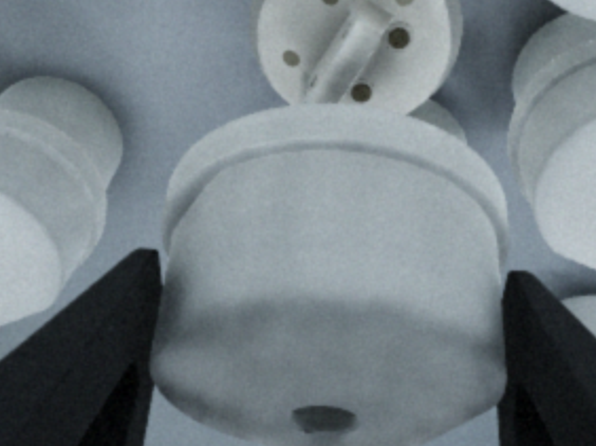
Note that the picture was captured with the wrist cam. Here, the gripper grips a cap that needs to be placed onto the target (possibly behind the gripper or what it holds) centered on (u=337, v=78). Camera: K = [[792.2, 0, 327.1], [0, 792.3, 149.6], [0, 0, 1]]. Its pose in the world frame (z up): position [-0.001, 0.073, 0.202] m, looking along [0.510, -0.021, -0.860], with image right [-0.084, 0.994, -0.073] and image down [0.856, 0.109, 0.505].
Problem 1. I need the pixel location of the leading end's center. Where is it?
[335, 219]

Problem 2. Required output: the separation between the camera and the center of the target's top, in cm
15.8 cm

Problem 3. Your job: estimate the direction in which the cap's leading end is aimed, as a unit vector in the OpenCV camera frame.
[0.05, -0.75, 0.66]

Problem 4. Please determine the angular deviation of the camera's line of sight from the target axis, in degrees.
25°

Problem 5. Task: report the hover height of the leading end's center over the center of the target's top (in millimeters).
45 mm

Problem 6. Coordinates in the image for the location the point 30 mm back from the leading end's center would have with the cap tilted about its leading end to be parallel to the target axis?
[319, 366]

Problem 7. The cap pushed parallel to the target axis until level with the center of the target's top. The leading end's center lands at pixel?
[350, 87]

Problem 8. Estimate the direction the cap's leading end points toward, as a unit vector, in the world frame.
[-0.31, -0.04, -0.95]

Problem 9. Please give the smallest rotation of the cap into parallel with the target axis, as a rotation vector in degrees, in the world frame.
[2, -18, 0]

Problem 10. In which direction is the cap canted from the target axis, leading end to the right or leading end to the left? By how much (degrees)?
left, 3°

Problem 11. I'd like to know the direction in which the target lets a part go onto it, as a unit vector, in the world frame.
[0.00, 0.00, -1.00]

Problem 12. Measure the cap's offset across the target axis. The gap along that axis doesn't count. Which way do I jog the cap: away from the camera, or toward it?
toward

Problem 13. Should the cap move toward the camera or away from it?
toward

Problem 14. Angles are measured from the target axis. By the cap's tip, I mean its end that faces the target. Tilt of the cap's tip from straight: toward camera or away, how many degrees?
Toward, 18°

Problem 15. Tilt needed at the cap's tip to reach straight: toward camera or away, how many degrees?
Away, 18°

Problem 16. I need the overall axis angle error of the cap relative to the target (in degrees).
18°
